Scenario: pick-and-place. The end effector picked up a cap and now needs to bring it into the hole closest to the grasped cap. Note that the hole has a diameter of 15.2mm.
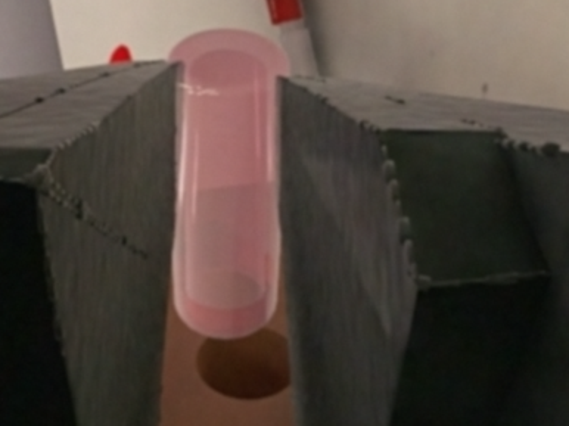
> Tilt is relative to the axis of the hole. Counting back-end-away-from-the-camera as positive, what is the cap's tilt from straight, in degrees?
-7 degrees
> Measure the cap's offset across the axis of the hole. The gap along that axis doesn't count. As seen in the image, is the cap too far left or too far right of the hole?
Too far left
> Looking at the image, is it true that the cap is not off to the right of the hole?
Yes
